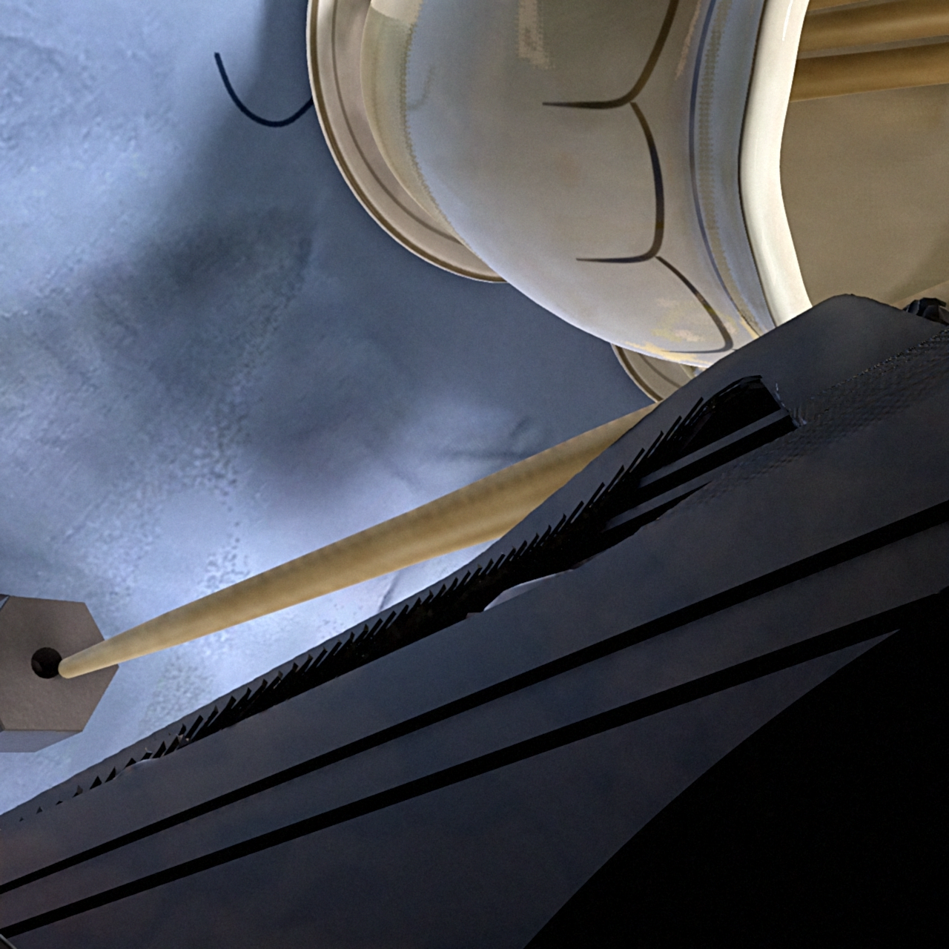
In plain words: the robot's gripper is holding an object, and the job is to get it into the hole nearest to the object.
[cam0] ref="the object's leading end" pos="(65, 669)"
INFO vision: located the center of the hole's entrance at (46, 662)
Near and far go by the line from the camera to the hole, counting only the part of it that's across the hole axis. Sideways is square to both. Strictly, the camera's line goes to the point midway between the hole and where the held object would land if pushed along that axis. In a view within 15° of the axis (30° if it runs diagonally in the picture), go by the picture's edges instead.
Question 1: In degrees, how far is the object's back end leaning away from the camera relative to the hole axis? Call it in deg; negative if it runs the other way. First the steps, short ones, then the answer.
Leading end at (65, 669)
50 mm back along its center line: (173, 628)
If it were straight, that would be at (186, 604)
The difference has a component of 22.0 px nearer to the camera
At about 5.29 px/mm, that's 22.0 / 5.29 = 4.2 mm
Its back end leans asin(4.2 / 50) = 5° that way, so its leading end points further from the camera
So: -5
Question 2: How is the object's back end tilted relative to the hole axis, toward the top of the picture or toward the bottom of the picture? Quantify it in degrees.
Down, 3 degrees
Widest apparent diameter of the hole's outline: 32 px
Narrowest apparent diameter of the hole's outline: 31 px
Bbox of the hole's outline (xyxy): [30, 647, 62, 678]
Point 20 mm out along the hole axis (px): (88, 639)
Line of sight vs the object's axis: 21 degrees
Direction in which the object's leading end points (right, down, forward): [-0.63, 0.26, 0.73]
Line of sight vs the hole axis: 25 degrees
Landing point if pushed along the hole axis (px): (54, 675)
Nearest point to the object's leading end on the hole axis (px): (58, 656)
